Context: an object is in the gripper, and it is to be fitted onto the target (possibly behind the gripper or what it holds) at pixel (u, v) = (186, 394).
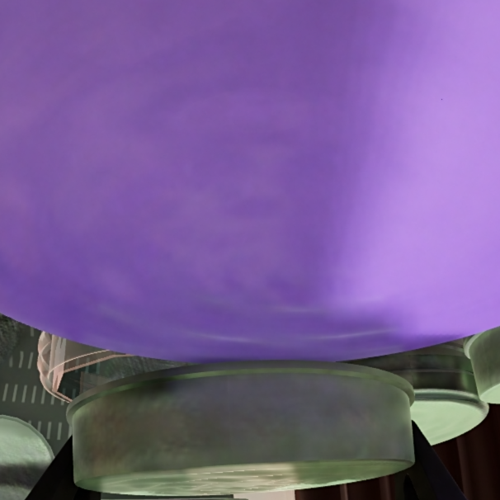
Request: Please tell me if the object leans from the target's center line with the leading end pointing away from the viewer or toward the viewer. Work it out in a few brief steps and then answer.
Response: If it were straight, the object would be seen about 79° from end-on
It's seen about 78° from end-on
Its back end leans 79 - 78 = 1° toward the viewer, so its leading end points away from the viewer
So: away
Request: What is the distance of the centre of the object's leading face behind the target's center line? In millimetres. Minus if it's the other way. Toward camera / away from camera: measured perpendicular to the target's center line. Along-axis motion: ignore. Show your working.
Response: Leading end at (241, 418), target at (186, 394)
Gap along the axis ≈ 9.3 mm
Pushed straight on, it lands at (240, 386)
Its miss has a component of 6.9 px toward the viewer
Scale that way ≈ 0.82 px/mm
Offset = 6.9 / 0.82 = 8.4 mm
So: -8.4
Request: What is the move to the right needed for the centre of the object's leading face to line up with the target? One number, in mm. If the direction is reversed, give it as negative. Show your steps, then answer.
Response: Leading end at (241, 418), target at (186, 394)
Gap along the axis ≈ 9.3 mm
Pushed straight on, it lands at (240, 386)
Its miss has a component of 53.8 px to the right
Scale that way ≈ 3.36 px/mm
Offset = 53.8 / 3.36 = 16.0 mm
So: -16.0
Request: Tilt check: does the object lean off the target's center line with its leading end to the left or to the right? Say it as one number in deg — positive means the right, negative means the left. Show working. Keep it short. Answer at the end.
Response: Leading end at (241, 418)
10 mm back along its center line: (243, 452)
If it were straight, that would be at (242, 452)
The difference has a component of 0.8 px to the right
At about 3.56 px/mm, that's 0.8 / 3.56 = 0.2 mm
Its back end leans asin(0.2 / 10) = 1° that way, so its leading end points to the left
So: -1
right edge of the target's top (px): (328, 391)
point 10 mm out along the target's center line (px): (186, 426)
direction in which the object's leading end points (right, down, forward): [-0.06, -0.95, 0.31]
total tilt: 2°
